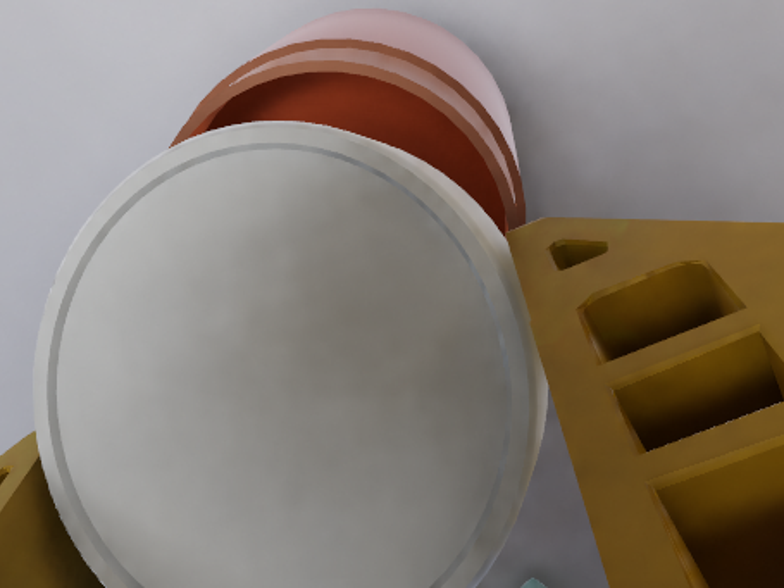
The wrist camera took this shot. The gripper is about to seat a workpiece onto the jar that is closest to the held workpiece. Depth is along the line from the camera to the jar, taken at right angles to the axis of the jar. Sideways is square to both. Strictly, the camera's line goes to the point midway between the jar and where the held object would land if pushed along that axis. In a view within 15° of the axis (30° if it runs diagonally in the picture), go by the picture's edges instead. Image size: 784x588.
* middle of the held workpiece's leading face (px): (310,366)
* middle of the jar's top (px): (329,247)
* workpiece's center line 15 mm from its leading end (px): (264,388)
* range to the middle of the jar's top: 12.2 cm
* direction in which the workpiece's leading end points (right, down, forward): [0.25, 0.13, 0.96]
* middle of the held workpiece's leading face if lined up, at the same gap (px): (312,287)
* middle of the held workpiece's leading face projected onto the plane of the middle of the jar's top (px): (327,318)

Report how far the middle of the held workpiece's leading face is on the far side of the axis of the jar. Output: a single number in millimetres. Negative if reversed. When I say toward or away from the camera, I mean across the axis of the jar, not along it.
9.2

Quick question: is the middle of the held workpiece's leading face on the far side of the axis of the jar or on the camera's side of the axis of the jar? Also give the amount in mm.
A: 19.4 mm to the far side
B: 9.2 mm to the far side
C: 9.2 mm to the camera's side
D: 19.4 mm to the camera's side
B

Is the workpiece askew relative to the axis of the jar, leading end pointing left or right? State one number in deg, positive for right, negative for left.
14.5

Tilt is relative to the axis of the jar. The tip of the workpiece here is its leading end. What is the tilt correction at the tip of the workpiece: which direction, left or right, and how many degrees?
Left, 14.5°

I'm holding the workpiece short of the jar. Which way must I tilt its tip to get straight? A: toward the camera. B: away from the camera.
A

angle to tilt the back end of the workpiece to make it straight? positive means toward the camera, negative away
-14.2°
